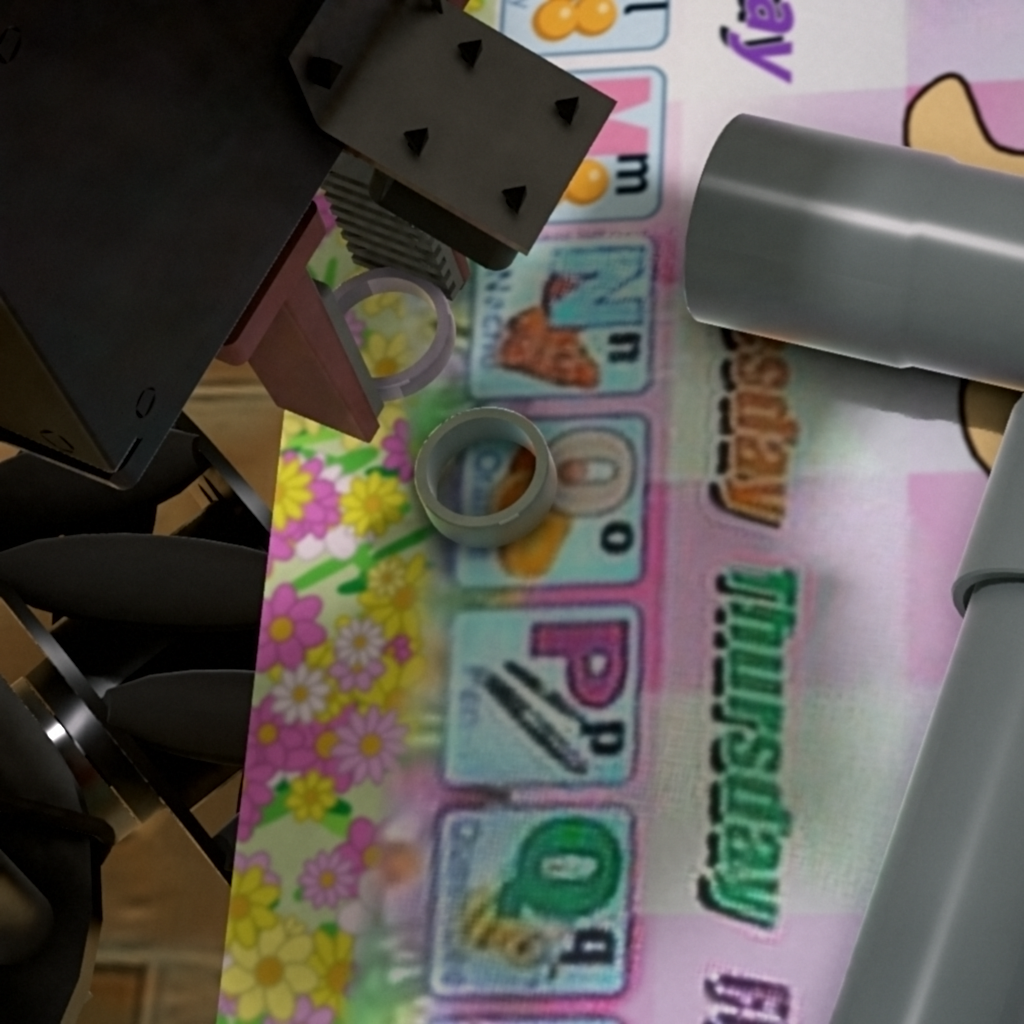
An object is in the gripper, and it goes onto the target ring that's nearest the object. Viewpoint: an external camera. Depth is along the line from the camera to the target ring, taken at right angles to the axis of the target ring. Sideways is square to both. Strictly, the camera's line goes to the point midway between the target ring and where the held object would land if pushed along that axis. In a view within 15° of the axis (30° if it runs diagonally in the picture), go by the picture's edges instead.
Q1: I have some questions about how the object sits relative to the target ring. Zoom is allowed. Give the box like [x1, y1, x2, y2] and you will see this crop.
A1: [240, 220, 600, 580]
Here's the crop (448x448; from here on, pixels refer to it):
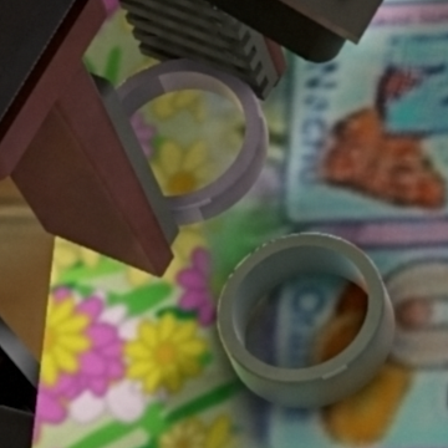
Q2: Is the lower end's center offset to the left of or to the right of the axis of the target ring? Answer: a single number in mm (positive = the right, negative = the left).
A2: -6.1
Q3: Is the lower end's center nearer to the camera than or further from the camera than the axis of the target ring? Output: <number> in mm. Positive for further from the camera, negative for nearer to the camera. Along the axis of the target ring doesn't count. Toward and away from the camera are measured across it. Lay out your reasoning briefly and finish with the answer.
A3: Lower end at (183, 150), target ring at (300, 306)
Gap along the axis ≈ 31.4 mm
Pushed straight on, it lands at (232, 258)
Its miss has a component of 71.6 px further from the camera
Scale that way ≈ 6.02 px/mm
Offset = 71.6 / 6.02 = 11.9 mm
Answer: 11.9
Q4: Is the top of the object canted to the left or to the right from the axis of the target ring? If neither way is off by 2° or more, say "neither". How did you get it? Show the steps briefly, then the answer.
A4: Lower end at (183, 150)
10 mm back along its center line: (167, 114)
If it were straight, that would be at (166, 114)
The difference has a component of 0.8 px to the right
At about 7.43 px/mm, that's 0.8 / 7.43 = 0.1 mm
Its top leans asin(0.1 / 10) = 1° that way, so its lower end points to the left
Answer: neither
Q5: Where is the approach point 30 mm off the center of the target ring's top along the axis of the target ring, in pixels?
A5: (256, 205)
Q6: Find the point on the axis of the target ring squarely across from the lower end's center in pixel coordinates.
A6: (254, 200)
